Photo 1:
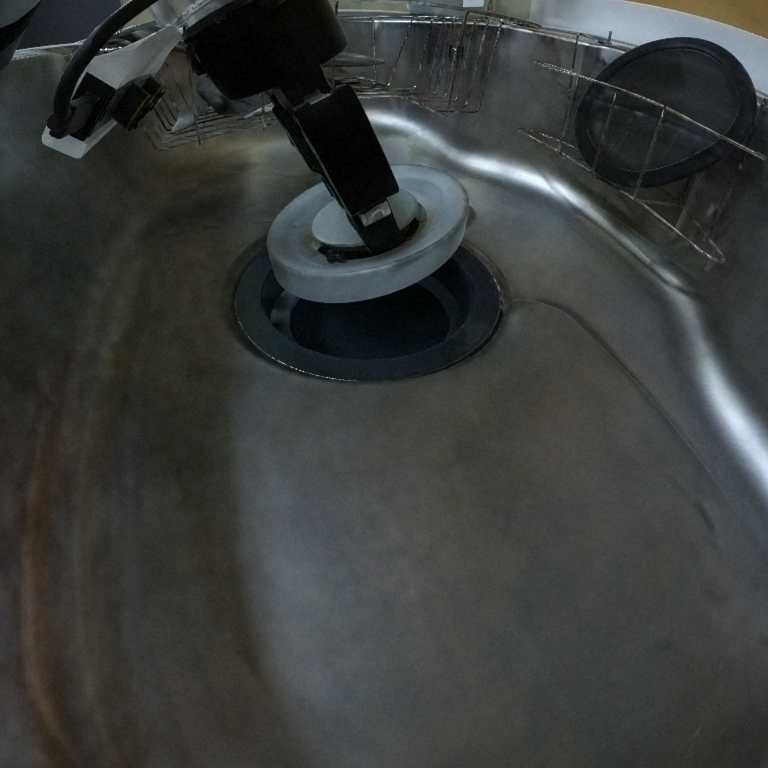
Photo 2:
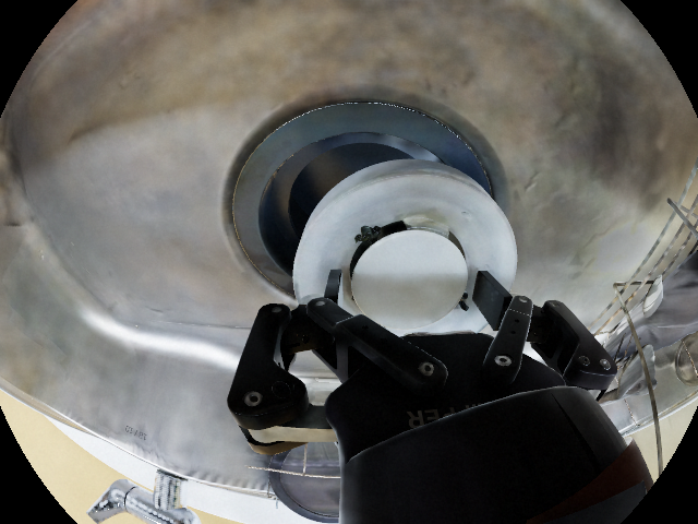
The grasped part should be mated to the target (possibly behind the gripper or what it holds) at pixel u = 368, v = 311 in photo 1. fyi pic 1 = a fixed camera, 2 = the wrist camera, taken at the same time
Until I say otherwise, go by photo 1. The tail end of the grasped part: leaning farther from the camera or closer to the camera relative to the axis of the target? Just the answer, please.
Closer
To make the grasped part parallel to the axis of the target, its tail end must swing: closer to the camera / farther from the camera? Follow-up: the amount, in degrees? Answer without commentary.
6 deg farther
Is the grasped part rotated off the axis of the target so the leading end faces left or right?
Right
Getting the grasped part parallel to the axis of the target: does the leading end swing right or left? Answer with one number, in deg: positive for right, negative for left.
-14
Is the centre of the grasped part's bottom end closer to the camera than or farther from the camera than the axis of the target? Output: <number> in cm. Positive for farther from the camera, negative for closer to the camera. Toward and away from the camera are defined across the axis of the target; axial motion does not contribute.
2.89
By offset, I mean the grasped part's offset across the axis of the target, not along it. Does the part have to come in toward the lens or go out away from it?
in
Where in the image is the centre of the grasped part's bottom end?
(365, 231)
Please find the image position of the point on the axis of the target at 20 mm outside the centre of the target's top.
(369, 289)
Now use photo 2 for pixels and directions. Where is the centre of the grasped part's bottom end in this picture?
(408, 269)
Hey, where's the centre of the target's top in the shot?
(364, 214)
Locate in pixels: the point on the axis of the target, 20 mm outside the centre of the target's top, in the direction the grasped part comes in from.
(365, 230)
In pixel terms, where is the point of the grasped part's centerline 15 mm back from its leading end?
(412, 282)
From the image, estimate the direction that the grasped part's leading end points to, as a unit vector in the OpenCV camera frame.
[0.03, -0.50, 0.86]
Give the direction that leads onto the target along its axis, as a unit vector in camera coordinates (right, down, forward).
[0.02, -0.72, 0.70]
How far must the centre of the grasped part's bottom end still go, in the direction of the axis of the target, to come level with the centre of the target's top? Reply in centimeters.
5.16 cm
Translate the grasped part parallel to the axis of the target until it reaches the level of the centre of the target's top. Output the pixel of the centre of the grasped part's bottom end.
(399, 222)
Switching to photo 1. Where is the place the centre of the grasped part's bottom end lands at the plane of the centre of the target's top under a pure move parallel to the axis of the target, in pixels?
(364, 288)
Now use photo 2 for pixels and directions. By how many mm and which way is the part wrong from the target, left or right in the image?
26.8 mm right
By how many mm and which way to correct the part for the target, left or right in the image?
26.8 mm left
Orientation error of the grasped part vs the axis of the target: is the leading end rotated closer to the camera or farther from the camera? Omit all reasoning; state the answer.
Farther
